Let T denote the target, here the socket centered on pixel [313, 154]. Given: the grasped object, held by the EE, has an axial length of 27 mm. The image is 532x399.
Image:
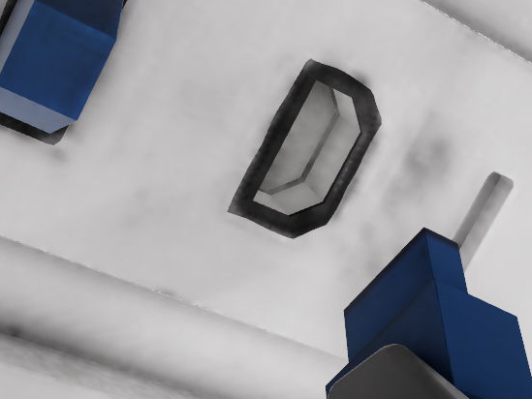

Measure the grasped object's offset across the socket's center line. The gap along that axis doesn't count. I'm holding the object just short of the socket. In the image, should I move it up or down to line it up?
up
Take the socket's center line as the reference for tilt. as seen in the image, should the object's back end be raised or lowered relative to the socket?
it should be raised.
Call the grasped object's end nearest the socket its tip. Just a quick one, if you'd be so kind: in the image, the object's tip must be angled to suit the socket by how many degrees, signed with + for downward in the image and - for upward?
+19°
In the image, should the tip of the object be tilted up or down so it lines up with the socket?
down
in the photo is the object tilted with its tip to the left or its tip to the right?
right
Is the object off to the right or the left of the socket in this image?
The right
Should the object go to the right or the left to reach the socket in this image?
The left
